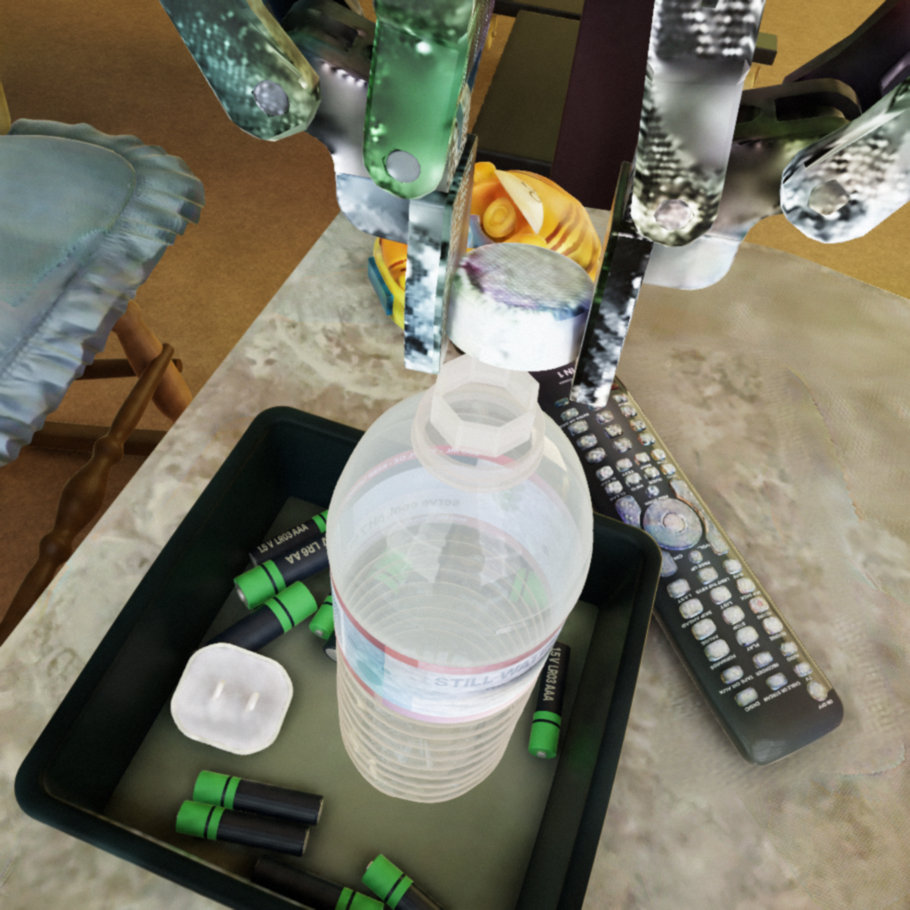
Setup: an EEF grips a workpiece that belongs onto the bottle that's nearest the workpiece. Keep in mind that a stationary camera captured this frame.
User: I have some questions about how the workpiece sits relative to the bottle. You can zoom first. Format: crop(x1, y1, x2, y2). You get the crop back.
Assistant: crop(370, 210, 620, 460)
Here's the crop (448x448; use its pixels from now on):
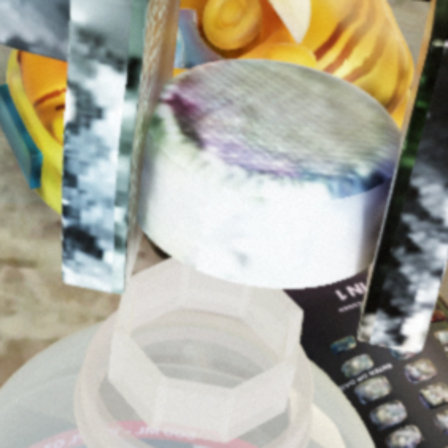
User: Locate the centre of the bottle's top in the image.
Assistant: (209, 322)
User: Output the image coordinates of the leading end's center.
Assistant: (260, 211)
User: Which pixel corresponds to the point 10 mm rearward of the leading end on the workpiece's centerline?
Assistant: (275, 126)
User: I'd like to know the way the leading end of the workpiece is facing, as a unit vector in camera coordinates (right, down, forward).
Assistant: [-0.11, 0.73, 0.67]
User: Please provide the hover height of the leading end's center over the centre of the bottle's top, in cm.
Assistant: 1.5 cm
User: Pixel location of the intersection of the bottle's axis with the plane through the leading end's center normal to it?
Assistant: (227, 227)
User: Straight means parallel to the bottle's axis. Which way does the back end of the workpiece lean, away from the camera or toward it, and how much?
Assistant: Away from the camera, 11 degrees.
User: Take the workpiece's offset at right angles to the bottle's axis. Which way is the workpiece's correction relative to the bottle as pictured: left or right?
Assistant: Left
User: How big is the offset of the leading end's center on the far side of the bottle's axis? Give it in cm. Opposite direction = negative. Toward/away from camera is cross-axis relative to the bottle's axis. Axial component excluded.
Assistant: 0.3
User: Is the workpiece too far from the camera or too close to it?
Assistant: Too far from the camera, by 3 mm.
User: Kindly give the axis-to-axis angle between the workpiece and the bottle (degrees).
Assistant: 11 deg
